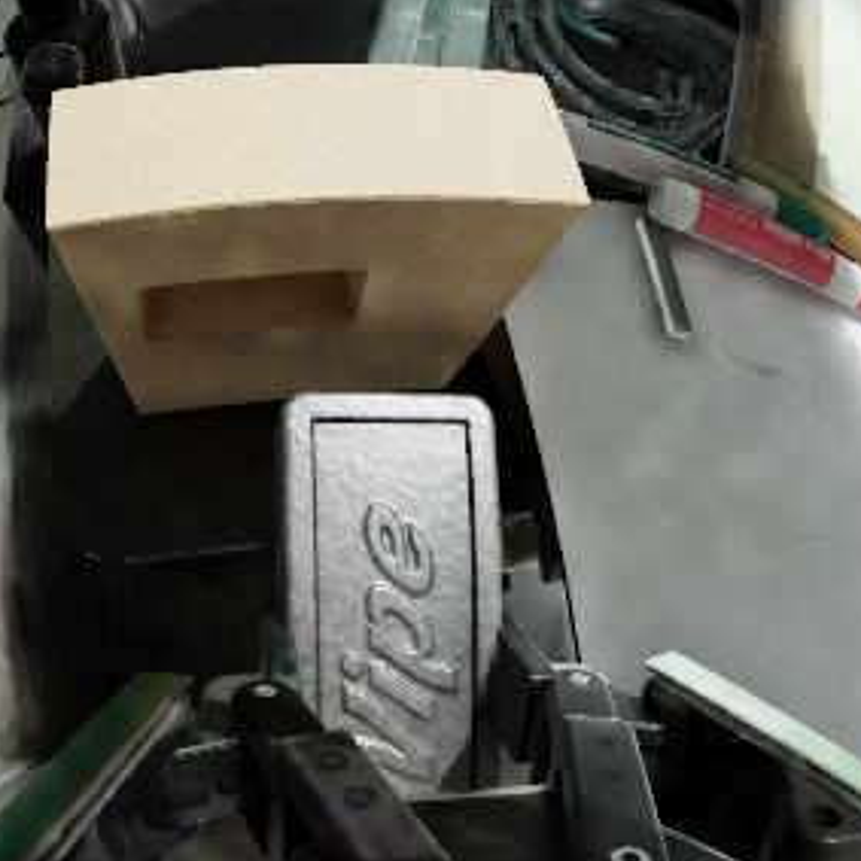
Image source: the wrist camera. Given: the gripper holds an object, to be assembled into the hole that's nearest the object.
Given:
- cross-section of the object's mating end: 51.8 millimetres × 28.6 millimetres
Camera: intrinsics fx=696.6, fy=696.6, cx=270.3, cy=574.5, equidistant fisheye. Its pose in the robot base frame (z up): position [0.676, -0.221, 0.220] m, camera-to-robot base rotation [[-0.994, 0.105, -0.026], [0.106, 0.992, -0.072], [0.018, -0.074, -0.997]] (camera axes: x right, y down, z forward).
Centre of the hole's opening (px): (250, 306)
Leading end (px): (378, 403)
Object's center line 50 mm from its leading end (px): (385, 605)
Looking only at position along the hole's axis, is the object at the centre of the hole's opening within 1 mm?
No
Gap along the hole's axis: 21.3 mm
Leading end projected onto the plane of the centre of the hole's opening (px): (366, 326)
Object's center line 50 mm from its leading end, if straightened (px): (404, 603)
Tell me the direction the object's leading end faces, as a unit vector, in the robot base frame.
[-0.09, -1.00, 0.03]
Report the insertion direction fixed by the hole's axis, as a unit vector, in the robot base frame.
[0.00, -1.00, 0.00]
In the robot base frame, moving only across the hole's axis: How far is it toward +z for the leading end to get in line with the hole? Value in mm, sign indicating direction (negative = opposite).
16.8
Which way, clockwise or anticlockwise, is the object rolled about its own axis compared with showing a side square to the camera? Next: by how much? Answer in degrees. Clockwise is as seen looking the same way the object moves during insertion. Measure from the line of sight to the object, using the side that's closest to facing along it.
Clockwise, 10 deg
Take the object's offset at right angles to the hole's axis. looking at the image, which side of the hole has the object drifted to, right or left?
right
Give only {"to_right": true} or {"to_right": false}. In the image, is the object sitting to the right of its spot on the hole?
{"to_right": true}
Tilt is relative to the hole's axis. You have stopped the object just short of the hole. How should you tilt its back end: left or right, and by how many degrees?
Right, 5°
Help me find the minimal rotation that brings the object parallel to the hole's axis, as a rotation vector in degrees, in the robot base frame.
[2, 0, 5]
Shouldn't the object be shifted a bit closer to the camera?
Yes
